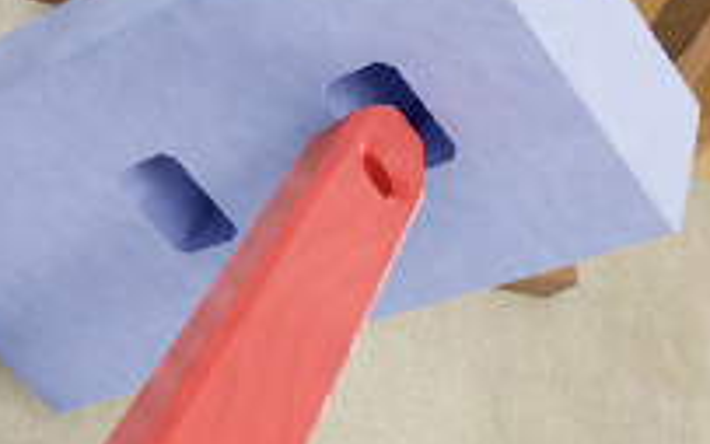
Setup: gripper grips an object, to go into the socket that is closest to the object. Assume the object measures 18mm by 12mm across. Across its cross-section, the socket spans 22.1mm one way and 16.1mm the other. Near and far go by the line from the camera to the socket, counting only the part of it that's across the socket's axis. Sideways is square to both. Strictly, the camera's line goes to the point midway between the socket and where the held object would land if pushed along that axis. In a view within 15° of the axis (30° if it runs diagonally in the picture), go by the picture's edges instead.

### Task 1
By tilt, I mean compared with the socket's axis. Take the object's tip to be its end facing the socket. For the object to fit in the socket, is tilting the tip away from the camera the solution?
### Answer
No
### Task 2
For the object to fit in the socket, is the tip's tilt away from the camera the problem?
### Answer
Yes
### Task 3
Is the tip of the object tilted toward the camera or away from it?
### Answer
away
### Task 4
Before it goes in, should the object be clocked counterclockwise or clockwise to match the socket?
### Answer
clockwise
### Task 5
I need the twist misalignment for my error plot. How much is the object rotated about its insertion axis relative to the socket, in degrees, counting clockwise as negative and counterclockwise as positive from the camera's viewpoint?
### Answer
5.2°
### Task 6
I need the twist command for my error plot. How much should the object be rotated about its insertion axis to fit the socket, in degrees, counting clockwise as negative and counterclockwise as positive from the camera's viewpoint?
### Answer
-5.2°
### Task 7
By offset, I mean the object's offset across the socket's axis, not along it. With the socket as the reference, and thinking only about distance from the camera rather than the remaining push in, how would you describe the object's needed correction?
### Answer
Closer to the camera
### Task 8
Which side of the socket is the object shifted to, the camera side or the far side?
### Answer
The far side, 2.0 mm.
